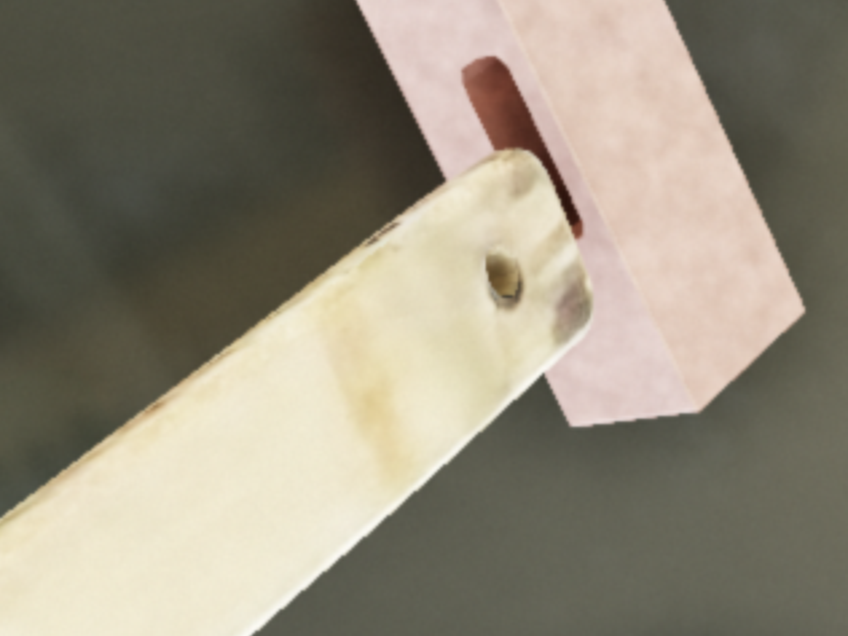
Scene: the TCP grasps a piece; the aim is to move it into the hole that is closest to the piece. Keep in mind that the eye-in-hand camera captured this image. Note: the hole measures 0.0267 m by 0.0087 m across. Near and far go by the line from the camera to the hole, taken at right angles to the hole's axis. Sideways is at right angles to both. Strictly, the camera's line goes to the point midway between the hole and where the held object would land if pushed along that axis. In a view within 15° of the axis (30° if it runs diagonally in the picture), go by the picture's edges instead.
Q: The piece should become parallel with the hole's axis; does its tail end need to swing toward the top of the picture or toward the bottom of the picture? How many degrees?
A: 0 deg
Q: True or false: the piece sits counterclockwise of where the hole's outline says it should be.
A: False.
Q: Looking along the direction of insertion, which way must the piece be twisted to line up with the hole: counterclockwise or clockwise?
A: counterclockwise
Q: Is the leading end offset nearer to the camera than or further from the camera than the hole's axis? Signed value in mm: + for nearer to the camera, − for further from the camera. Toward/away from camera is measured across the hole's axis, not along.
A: 6.0
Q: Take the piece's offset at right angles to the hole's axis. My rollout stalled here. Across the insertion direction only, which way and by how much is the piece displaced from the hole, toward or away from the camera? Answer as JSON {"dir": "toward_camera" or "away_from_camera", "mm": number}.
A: {"dir": "toward_camera", "mm": 6.0}
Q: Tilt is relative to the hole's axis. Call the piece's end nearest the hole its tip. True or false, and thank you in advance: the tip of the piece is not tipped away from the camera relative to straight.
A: False
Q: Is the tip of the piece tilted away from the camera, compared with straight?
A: Yes
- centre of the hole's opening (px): (522, 153)
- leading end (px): (555, 230)
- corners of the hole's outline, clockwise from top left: (453, 66), (500, 50), (591, 239), (543, 250)
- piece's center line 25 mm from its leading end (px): (449, 315)
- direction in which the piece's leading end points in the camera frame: [0.58, -0.47, 0.67]
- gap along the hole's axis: 9.2 mm
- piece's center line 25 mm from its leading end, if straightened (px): (428, 332)
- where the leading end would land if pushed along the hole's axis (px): (598, 196)
